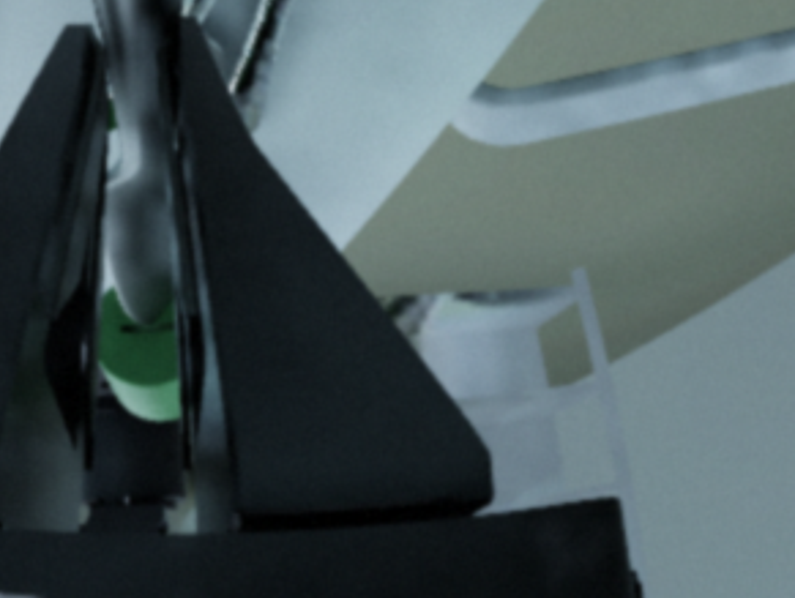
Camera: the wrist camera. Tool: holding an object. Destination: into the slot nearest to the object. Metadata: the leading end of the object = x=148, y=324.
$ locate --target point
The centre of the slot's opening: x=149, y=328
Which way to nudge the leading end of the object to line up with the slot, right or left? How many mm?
right, 0.2 mm

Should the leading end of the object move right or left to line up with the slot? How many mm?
right, 0.2 mm

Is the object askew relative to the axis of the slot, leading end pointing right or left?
left

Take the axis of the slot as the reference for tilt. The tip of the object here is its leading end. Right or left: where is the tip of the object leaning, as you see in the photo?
left

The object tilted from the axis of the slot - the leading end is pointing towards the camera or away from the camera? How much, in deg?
away, 2.8 degrees

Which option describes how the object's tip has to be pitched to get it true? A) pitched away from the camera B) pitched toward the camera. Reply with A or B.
B

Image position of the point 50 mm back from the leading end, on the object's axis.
x=143, y=267

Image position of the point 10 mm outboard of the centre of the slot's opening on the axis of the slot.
x=146, y=317

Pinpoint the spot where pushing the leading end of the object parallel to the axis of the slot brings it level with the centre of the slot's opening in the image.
x=148, y=327

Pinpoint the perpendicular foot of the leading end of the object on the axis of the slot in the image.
x=148, y=324
